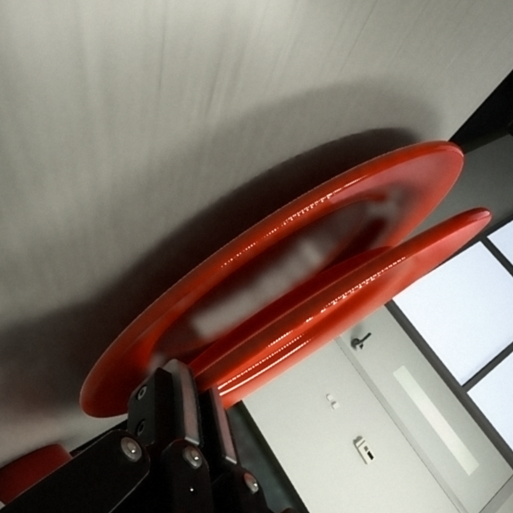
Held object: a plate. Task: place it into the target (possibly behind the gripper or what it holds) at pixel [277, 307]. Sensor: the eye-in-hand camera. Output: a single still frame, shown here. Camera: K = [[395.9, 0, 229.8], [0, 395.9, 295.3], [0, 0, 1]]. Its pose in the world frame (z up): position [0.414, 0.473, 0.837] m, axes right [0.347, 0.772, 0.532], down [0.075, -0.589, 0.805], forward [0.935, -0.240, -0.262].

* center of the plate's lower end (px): (275, 329)
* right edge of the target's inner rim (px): (441, 196)
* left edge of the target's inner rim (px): (123, 412)
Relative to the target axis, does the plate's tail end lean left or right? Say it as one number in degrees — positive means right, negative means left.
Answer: 0
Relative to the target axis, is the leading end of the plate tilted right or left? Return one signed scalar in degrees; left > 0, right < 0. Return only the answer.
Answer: 0
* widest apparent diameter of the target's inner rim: 430 px
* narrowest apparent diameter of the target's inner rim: 84 px
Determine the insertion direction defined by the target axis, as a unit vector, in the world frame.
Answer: [0.00, 0.00, -1.00]
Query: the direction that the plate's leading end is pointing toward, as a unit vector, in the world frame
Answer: [0.00, 0.00, -1.00]
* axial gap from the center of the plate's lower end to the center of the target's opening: 11 mm
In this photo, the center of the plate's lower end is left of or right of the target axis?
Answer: left
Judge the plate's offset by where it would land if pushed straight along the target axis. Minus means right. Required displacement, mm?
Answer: -9 mm
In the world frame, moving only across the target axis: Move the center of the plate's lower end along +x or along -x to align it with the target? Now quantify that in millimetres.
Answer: Can't tell exactly from this view: probably between 1 mm -x and 11 mm +x. A closer look or another angle would help.
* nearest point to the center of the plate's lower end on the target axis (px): (287, 320)
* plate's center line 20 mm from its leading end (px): (292, 355)
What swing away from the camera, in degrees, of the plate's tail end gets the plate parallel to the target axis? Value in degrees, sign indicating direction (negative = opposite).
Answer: 0
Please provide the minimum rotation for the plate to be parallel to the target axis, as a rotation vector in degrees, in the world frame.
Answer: [0, 0, 0]
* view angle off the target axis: 80°
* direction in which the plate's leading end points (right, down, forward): [-0.53, -0.81, 0.26]
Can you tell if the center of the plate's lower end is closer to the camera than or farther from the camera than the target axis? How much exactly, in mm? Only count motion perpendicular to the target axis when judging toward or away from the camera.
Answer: Unclear from this view: somewhere between 8 mm closer and 8 mm farther. I'd look again from closer, or from another side.
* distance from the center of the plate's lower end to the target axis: 9 mm
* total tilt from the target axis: 0°
